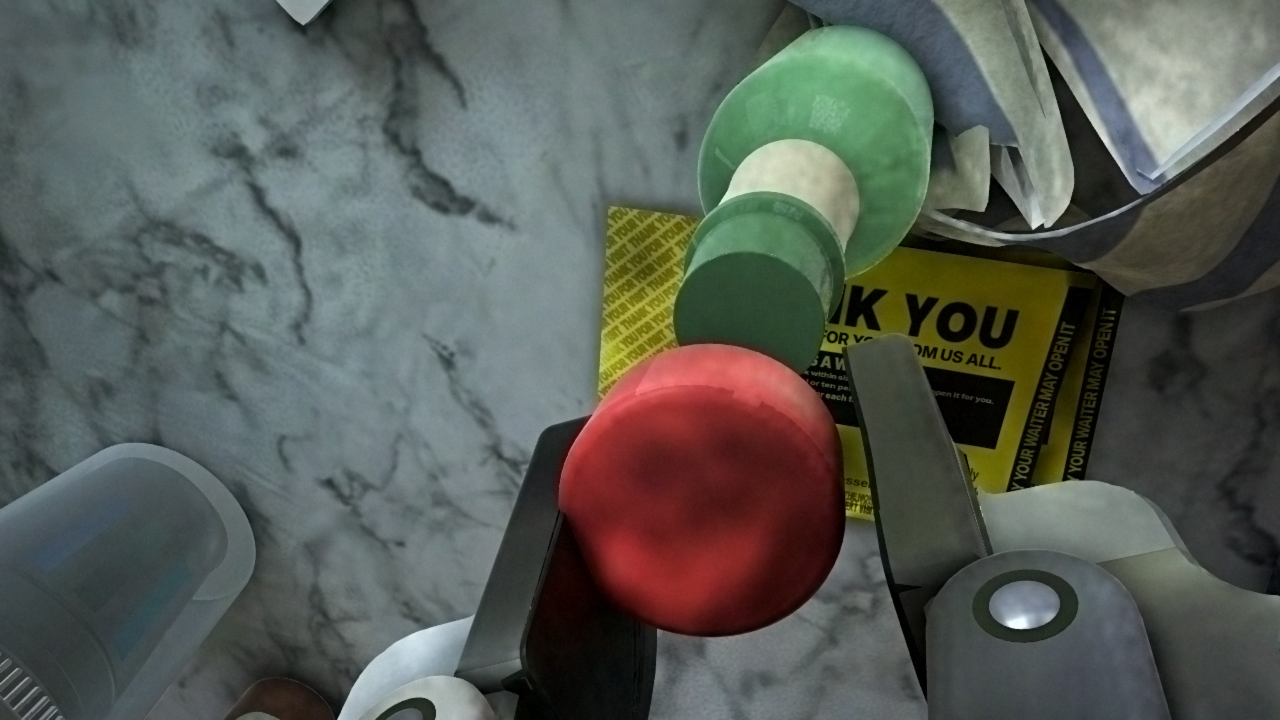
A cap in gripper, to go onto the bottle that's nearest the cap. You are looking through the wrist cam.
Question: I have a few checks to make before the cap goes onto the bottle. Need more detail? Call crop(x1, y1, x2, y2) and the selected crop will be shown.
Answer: crop(440, 180, 980, 720)
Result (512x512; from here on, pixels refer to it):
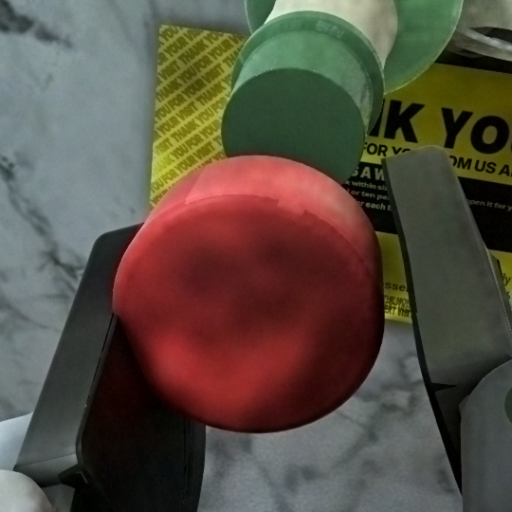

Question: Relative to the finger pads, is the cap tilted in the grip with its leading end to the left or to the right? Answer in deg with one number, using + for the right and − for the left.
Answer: 1

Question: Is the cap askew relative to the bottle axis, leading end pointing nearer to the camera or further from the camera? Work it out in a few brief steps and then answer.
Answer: If it were straight, the cap would be seen about 33° from end-on
It's seen about 25° from end-on
Its back end leans 33 - 25 = 8° nearer to the camera, so its leading end points further from the camera
Answer: Further

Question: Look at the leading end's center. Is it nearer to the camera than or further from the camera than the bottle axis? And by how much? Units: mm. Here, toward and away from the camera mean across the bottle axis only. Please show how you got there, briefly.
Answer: Leading end at (258, 267), bottle at (291, 136)
Gap along the axis ≈ 35.7 mm
Pushed straight on, it lands at (293, 138)
Its miss has a component of 0.7 px further from the camera
Scale that way ≈ 6.37 px/mm
Offset = 0.7 / 6.37 = 0.1 mm
Answer: 0.1 mm further

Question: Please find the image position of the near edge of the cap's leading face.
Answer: (289, 155)
